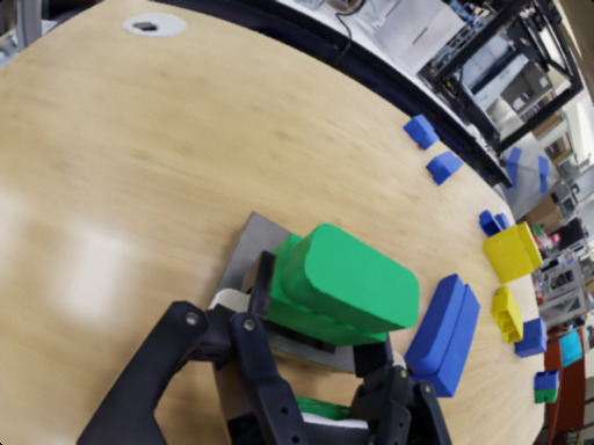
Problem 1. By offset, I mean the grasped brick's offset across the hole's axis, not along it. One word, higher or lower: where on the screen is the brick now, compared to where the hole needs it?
higher
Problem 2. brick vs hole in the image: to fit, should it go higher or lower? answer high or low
low
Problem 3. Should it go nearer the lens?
Yes
